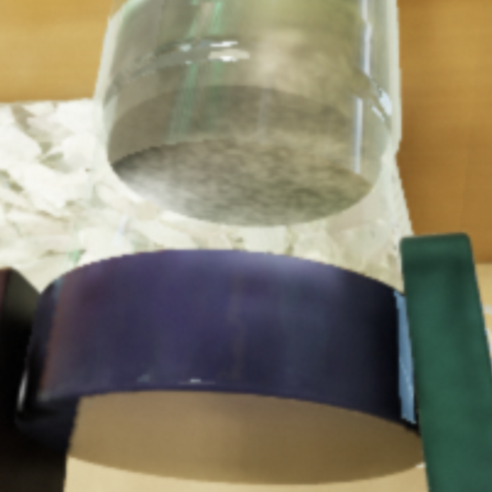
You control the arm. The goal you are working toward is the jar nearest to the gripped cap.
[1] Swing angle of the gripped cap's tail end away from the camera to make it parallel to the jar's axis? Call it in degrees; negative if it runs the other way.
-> -1

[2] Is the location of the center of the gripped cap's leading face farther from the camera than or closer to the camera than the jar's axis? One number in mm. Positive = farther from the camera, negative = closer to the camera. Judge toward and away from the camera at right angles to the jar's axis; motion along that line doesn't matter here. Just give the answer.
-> -3.0
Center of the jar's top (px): [243, 165]
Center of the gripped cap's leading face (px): [233, 328]
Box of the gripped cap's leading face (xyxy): [37, 247, 430, 383]
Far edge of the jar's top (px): [238, 227]
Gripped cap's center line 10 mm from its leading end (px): [227, 418]
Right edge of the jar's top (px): [380, 176]
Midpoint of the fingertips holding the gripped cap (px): [222, 276]
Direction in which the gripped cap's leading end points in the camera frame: [0.05, -0.83, 0.55]
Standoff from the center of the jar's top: 23.3 mm
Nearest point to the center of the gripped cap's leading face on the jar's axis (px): [229, 336]
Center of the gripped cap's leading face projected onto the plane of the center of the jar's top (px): [247, 154]
